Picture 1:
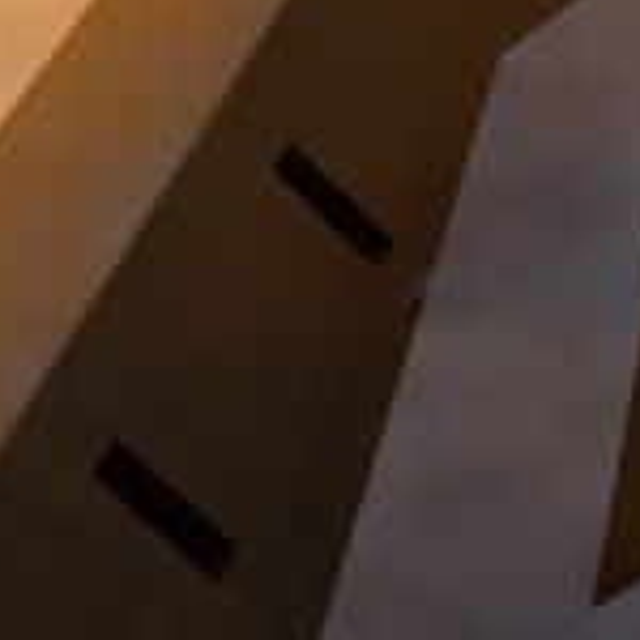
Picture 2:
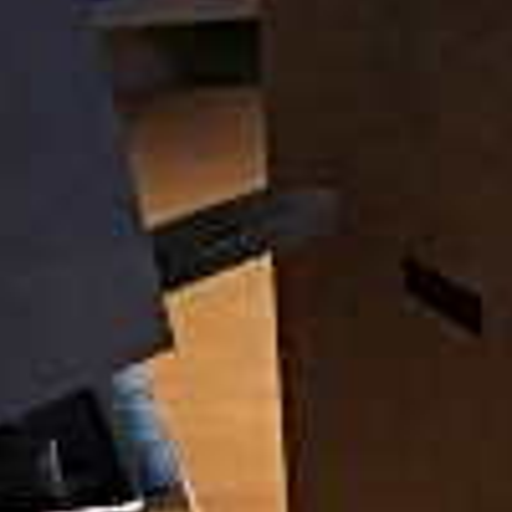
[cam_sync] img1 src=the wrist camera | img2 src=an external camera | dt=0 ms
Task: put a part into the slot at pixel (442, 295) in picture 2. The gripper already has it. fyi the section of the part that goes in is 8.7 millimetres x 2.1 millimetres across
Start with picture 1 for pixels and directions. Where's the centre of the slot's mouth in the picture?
(335, 206)

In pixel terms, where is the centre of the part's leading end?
(436, 325)

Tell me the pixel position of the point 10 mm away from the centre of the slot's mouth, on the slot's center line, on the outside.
(441, 140)

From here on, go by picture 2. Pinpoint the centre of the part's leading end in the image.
(324, 197)

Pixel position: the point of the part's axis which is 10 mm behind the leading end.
(190, 247)

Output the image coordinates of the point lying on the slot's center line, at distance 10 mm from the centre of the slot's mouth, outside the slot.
(306, 333)

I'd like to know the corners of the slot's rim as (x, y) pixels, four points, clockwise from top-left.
(402, 252), (483, 299), (483, 339), (403, 291)

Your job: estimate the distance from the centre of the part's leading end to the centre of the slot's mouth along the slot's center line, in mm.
4.0

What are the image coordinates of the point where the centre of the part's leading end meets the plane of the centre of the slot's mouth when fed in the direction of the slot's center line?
(376, 184)

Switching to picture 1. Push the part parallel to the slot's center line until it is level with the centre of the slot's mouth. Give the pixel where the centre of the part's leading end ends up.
(393, 349)

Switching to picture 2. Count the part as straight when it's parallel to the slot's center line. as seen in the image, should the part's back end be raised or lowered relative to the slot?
it should be raised.

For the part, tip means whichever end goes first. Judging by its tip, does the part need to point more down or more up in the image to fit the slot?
down

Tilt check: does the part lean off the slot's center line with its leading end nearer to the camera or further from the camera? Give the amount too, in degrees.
1 degree nearer

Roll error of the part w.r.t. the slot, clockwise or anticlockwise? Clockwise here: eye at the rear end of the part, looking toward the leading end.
Anticlockwise

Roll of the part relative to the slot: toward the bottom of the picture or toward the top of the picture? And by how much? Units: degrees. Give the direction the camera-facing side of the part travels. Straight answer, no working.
5 degrees up

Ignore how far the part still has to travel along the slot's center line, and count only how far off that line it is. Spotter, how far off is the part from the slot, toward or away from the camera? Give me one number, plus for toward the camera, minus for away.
-4.7 mm

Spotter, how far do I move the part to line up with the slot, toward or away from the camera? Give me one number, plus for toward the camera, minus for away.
+4.7 mm

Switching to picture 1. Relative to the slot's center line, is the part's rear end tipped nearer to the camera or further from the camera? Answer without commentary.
Further

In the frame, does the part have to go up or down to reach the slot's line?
It has to go up in the frame.
